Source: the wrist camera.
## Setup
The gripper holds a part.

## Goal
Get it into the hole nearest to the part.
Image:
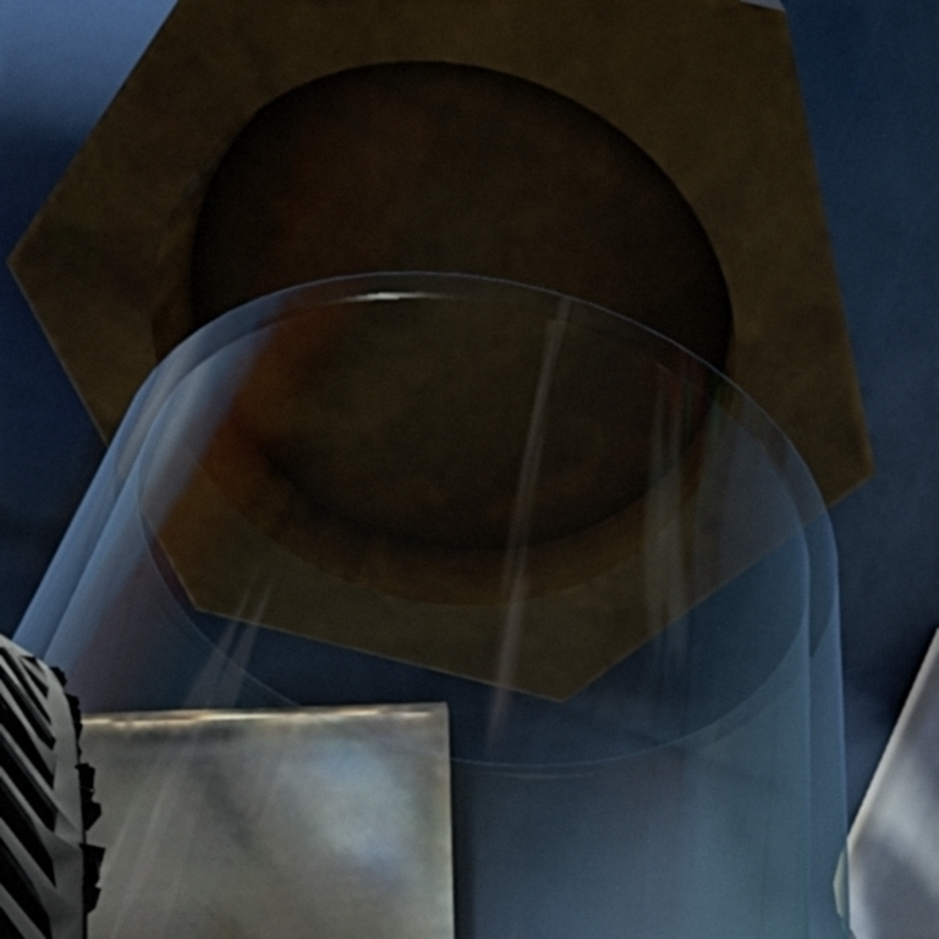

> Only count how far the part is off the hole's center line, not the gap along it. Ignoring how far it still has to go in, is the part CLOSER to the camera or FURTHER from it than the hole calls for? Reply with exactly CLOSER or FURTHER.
FURTHER
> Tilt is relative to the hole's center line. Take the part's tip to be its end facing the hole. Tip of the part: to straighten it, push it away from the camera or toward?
Away
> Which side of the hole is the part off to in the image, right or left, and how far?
Right, 10.9 mm
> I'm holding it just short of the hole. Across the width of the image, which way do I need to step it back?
To the left.
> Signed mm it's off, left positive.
-10.9 mm
